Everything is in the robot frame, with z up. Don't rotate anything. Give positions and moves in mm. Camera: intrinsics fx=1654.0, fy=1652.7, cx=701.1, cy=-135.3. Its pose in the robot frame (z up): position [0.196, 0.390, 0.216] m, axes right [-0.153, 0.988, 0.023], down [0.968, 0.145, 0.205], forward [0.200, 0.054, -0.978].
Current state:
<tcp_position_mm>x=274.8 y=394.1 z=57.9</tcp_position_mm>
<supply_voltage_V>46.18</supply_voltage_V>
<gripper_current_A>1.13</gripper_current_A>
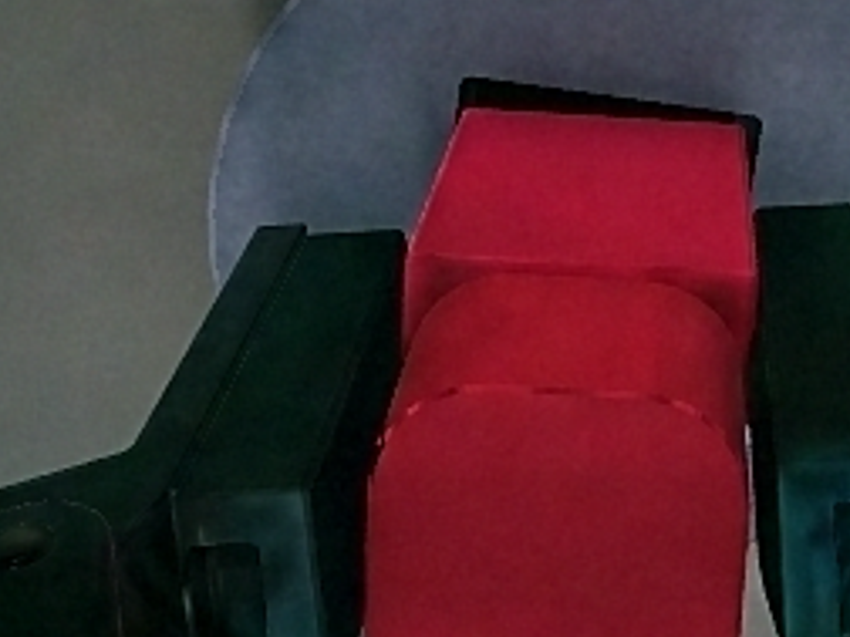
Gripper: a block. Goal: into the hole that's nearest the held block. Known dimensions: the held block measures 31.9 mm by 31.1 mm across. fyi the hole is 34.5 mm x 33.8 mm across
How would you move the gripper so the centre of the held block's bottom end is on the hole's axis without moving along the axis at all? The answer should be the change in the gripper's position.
x=-0.2 y=-0.6 z=0.0
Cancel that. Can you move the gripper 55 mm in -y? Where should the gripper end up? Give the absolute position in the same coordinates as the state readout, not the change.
x=274.8 y=339.1 z=57.9
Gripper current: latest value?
1.13 A
